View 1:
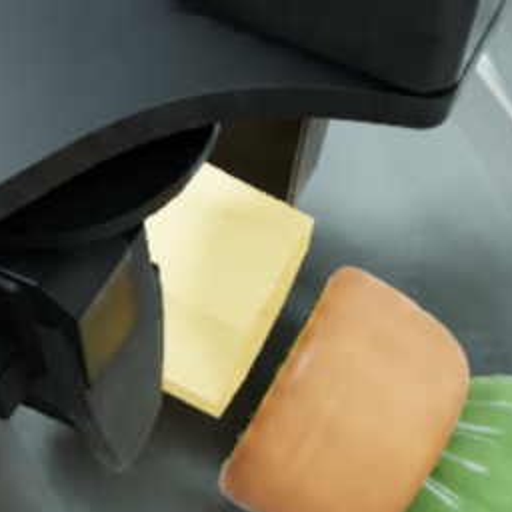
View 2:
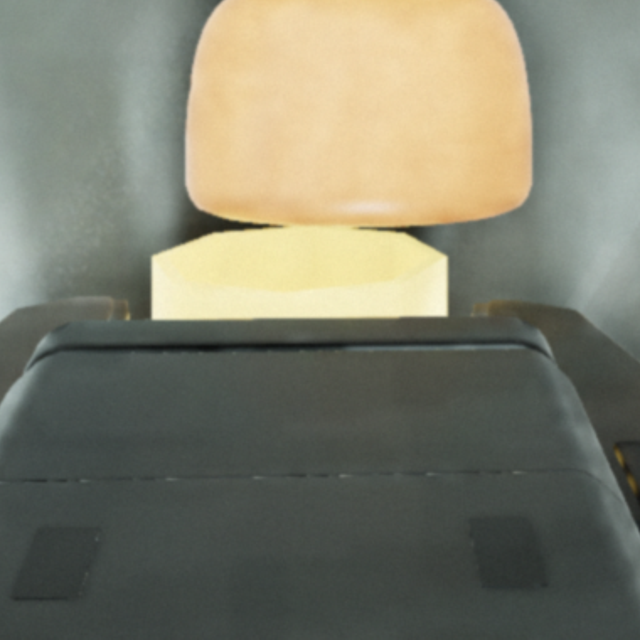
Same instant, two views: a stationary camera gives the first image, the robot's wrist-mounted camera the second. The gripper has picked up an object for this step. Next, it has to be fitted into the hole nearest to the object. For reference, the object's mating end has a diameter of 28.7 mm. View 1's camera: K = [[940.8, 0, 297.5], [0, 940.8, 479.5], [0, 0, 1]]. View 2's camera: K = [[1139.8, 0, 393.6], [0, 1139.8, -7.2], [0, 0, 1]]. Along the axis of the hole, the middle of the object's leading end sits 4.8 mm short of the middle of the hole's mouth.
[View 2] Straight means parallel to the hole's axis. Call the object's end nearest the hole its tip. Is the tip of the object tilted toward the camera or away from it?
toward
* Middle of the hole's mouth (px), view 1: (276, 375)
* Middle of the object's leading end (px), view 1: (265, 322)
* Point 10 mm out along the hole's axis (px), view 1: (212, 338)
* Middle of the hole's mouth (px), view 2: (359, 207)
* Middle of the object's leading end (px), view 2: (298, 255)
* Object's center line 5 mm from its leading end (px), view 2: (299, 302)
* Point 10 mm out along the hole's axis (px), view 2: (359, 303)
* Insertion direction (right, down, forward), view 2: [-0.01, -1.00, 0.08]
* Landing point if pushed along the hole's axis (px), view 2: (298, 208)
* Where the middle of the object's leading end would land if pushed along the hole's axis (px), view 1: (295, 339)
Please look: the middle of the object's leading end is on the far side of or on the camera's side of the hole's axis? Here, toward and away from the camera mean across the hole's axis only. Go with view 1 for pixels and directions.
Far side
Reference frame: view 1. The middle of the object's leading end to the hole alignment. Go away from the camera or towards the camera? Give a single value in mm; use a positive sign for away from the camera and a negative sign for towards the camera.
-3
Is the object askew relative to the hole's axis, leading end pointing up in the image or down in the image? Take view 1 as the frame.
Up
